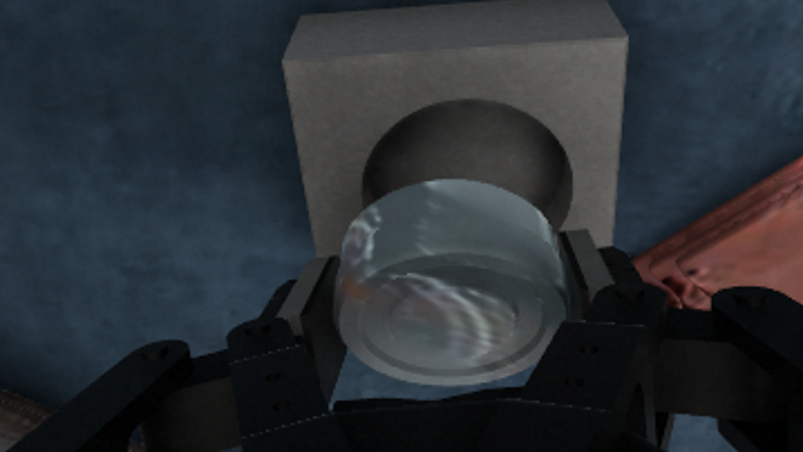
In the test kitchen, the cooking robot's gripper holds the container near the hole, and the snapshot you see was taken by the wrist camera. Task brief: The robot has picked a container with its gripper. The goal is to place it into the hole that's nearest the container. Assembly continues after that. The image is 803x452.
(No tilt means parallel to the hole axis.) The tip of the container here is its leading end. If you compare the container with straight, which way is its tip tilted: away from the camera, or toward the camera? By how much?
Toward the camera, 12 degrees

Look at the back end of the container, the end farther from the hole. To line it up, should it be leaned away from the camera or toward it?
Toward it

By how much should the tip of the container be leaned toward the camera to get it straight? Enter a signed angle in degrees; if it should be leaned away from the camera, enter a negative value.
-12°

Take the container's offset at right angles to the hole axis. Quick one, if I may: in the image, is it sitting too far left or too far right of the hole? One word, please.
left

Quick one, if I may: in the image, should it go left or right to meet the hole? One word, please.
right

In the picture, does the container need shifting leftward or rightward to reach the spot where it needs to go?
It needs shifting rightward.

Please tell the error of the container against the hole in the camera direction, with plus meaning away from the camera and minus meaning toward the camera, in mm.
+6 mm

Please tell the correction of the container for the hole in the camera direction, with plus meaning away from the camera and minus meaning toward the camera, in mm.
-6 mm

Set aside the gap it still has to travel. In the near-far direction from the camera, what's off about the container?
It's too far from the camera.
